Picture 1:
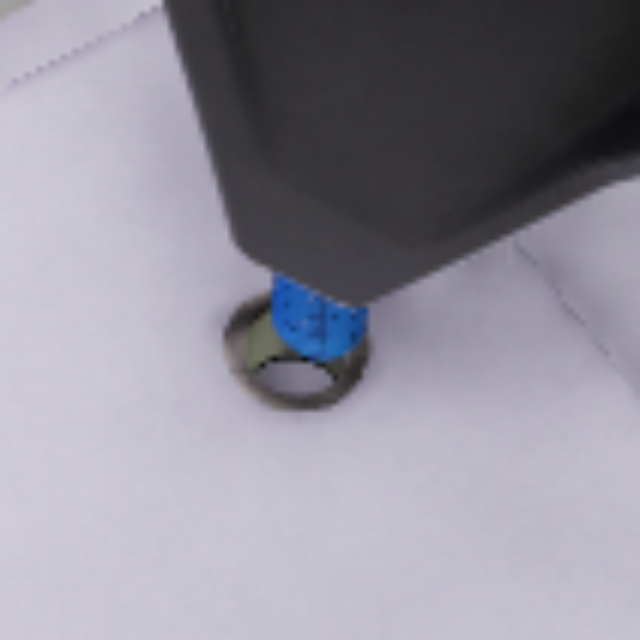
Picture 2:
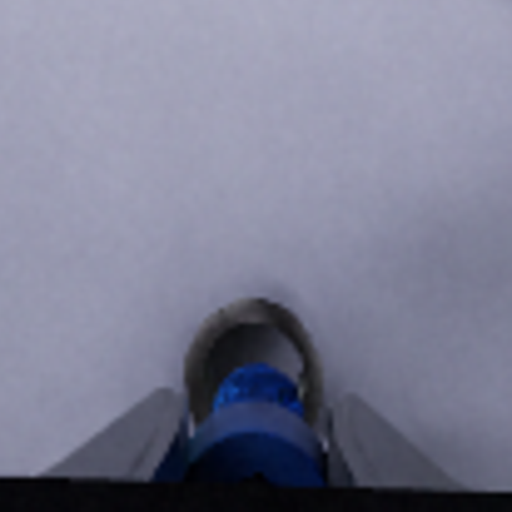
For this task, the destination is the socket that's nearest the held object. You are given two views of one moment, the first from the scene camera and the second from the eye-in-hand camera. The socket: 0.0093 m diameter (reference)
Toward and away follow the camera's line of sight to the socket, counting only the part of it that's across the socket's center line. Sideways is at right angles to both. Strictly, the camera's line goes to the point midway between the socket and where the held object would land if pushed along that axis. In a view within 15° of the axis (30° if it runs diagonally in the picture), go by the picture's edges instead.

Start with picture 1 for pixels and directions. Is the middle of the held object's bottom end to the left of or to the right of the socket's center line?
Right
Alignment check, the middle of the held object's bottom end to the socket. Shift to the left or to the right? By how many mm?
1.7 mm left
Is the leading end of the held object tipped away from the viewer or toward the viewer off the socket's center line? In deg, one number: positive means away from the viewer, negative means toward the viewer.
0
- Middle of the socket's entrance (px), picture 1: x=297, y=347
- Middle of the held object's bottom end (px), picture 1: x=318, y=319
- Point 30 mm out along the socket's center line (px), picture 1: x=311, y=118
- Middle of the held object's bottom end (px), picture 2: x=258, y=415
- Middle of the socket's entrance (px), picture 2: x=253, y=380
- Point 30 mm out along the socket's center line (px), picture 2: x=242, y=501
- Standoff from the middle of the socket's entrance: 3.6 mm
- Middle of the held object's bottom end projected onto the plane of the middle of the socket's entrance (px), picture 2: x=259, y=402
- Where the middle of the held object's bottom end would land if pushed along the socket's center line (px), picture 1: x=316, y=342
